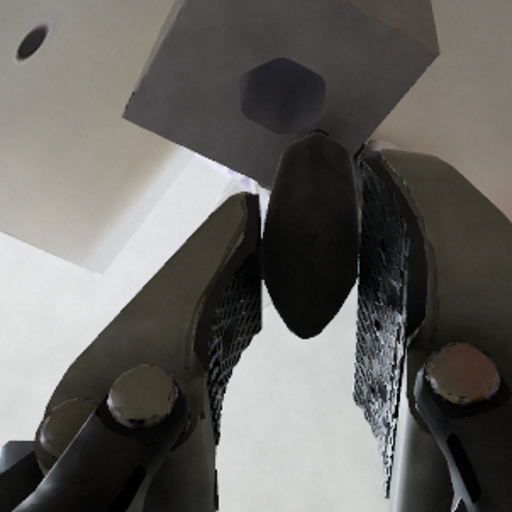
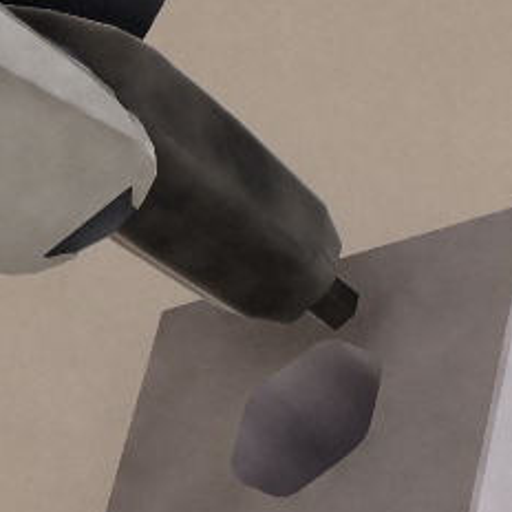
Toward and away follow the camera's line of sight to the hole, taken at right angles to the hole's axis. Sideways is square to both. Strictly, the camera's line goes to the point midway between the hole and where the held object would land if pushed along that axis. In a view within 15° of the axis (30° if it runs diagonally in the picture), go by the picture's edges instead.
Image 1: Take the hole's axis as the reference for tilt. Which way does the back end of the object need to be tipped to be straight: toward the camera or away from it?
The back end needs to be tipped away from the camera.
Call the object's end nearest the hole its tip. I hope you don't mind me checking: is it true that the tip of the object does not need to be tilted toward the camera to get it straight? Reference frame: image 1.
No
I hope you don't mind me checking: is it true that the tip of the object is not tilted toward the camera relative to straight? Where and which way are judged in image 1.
Yes
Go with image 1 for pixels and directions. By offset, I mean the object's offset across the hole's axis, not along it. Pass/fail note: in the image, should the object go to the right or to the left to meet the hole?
To the left
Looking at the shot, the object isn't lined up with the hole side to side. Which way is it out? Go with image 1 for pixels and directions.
Right
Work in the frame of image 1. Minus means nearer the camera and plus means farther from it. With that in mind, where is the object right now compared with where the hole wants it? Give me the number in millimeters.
+8.7 mm
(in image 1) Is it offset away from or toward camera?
Away
